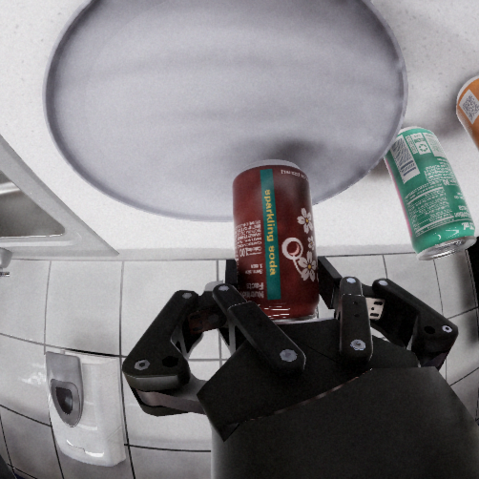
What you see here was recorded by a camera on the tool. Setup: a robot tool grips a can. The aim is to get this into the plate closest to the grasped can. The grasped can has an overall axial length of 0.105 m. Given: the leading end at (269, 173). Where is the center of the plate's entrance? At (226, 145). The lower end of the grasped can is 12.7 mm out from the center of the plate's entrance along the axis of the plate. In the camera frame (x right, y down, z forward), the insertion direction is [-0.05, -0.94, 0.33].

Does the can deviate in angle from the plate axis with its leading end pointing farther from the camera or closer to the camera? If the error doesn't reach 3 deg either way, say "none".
Closer
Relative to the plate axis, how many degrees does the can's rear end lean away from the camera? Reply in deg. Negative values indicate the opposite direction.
10
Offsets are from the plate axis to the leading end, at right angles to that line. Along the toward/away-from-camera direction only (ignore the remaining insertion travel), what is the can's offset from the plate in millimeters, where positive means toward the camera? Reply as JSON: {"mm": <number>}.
{"mm": -21.0}
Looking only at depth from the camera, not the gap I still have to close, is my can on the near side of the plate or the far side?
It's on the far side.
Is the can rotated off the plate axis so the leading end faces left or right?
Right
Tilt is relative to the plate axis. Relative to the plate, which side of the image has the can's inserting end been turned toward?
Right
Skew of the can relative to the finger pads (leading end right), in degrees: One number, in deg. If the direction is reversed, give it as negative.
0
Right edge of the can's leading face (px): (300, 172)
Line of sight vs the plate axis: 48 deg
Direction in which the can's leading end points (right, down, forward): [-0.03, -0.99, 0.16]
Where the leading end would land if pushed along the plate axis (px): (268, 160)
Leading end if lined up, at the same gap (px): (226, 159)
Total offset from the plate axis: 36.6 mm
